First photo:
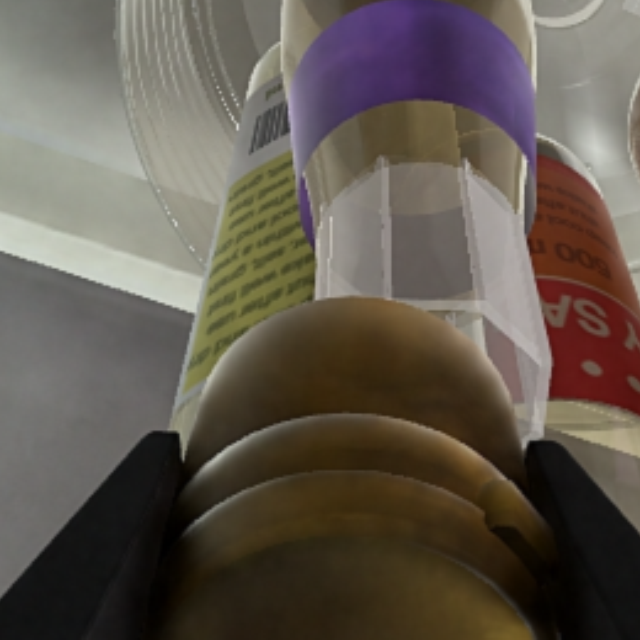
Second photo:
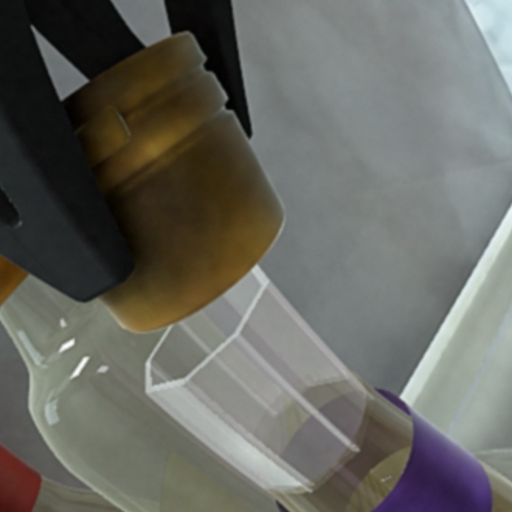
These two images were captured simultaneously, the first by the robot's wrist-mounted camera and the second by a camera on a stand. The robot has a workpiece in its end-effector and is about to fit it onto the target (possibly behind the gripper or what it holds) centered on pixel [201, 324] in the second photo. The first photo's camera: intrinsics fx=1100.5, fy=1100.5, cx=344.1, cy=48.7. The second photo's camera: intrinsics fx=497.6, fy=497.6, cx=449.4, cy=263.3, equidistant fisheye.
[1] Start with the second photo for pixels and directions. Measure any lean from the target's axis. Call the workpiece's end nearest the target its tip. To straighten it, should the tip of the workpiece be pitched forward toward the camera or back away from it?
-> The tip should be pitched forward toward the camera.
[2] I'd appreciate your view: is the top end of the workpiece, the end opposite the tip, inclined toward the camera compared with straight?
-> Yes
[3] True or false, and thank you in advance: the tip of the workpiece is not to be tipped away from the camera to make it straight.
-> True
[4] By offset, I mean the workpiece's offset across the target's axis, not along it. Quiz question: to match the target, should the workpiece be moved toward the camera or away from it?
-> Toward it
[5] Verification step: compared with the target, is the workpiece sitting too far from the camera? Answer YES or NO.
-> YES
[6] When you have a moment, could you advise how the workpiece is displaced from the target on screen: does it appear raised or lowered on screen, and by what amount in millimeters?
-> Raised, 6.7 mm
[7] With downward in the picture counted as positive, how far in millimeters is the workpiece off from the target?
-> -6.7 mm
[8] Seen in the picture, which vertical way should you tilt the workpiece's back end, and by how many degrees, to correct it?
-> Down, 5.1°
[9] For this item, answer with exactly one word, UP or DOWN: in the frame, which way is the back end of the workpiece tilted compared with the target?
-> UP
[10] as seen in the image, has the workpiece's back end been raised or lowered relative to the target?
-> it's been raised.
